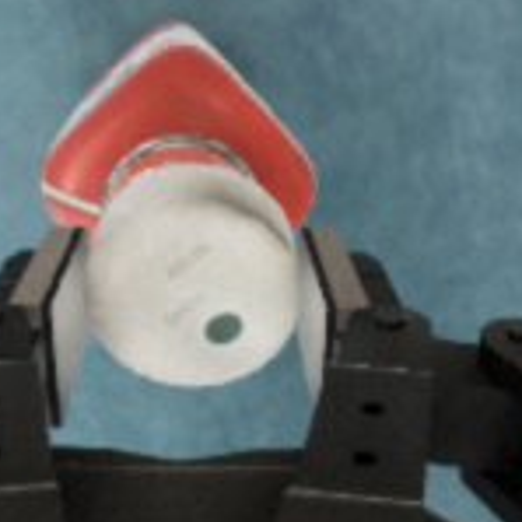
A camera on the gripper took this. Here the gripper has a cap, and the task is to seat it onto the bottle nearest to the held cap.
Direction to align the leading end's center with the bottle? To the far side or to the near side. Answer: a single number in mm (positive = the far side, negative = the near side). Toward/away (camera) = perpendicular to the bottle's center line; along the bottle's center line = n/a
-0.4
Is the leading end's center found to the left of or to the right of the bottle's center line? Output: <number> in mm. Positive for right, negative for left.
1.6
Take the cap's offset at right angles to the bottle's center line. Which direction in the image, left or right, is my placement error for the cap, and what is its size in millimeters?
Right, 1.6 mm
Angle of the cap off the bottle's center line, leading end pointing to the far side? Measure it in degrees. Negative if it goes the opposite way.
-7
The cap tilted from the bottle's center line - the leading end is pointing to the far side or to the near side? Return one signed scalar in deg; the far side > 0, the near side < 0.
-7
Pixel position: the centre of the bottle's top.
(184, 238)
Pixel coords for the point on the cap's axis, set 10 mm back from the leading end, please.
(193, 280)
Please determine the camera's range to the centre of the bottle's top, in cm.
17.9 cm
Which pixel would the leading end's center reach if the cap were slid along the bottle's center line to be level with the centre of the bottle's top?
(191, 239)
